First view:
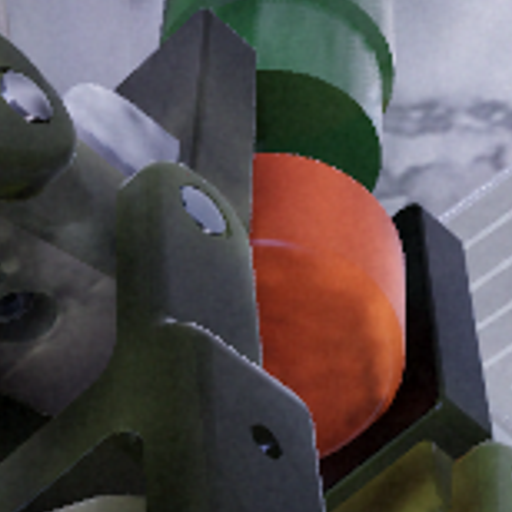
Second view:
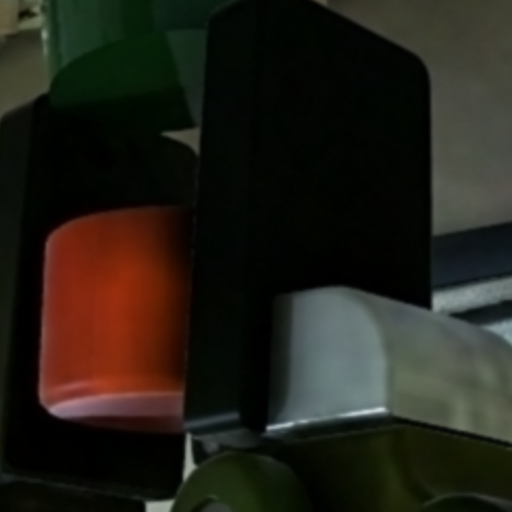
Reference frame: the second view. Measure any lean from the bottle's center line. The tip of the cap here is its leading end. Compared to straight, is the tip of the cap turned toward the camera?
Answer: Yes

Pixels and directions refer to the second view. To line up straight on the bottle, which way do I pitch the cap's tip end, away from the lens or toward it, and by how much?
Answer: Away from the lens, 2°

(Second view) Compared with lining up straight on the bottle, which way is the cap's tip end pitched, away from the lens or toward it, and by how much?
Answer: Toward the lens, 2°

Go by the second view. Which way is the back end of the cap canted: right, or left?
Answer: It's canted left.
